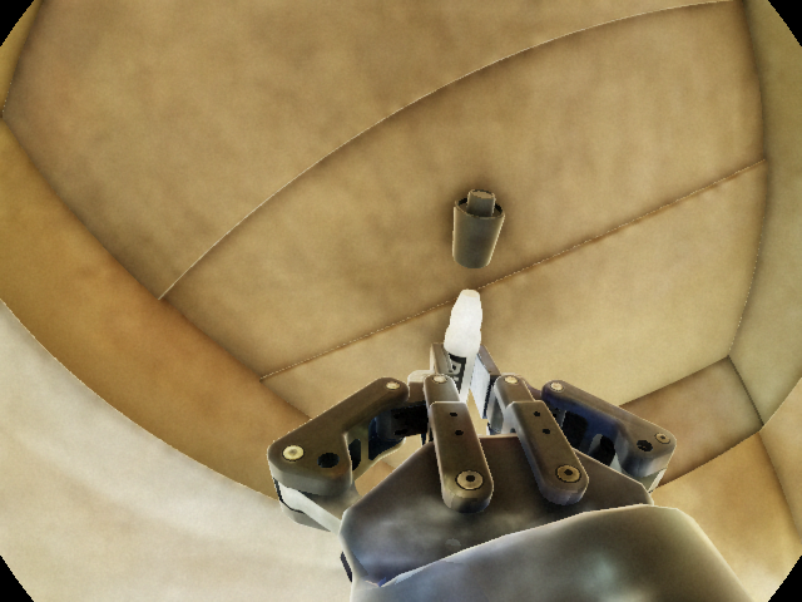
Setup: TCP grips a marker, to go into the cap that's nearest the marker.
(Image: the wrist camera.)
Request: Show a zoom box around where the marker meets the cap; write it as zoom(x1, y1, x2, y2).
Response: zoom(380, 230, 540, 390)
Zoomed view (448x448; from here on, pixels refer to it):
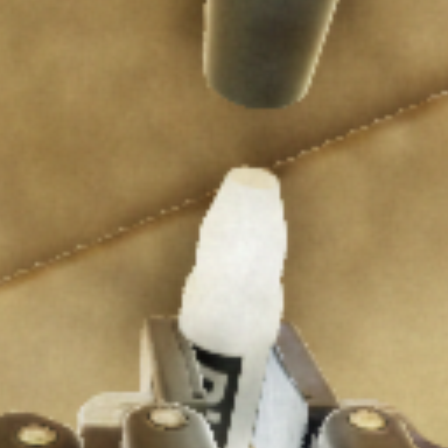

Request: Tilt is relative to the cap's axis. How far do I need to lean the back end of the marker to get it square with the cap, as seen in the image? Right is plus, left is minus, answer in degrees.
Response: -3°

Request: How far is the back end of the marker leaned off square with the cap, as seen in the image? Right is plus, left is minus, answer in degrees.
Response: 3°

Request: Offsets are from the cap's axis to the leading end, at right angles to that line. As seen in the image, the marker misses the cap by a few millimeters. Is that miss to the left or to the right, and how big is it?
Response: To the right, 2.5 mm

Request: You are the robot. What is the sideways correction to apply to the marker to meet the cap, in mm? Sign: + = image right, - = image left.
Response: -2.5 mm

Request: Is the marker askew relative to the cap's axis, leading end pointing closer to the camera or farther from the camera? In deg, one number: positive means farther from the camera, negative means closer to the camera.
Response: 15

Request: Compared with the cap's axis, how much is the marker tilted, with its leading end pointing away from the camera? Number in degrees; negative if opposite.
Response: 15
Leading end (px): (252, 177)
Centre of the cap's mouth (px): (256, 77)
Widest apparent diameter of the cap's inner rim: 101 px
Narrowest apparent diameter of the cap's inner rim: 54 px
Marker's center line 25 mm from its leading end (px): (231, 309)
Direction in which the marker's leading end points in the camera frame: [0.05, -0.90, -0.44]

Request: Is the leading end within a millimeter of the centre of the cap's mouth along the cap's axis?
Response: No
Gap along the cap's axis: 20.0 mm
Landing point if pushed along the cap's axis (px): (274, 73)
